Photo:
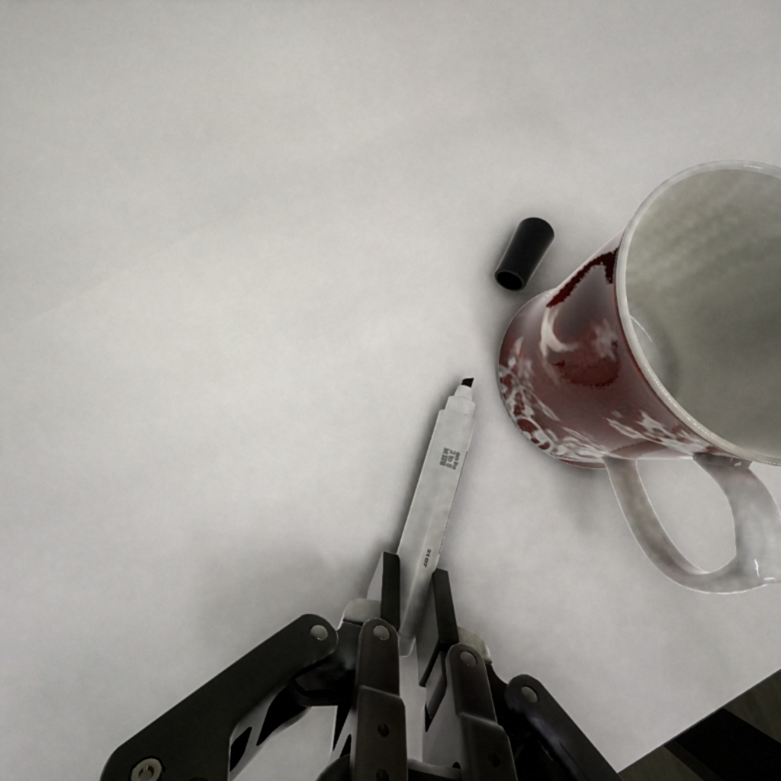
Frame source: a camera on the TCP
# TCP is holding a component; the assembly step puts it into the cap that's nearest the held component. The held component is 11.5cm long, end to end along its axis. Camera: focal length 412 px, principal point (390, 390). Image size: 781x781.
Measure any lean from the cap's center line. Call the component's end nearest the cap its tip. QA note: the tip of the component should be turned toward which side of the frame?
Right

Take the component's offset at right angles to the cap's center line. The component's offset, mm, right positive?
6 mm

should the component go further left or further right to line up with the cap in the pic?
further left

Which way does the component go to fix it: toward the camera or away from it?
Away from the camera, 2 mm.

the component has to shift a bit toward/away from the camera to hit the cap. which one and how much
away, 2 mm
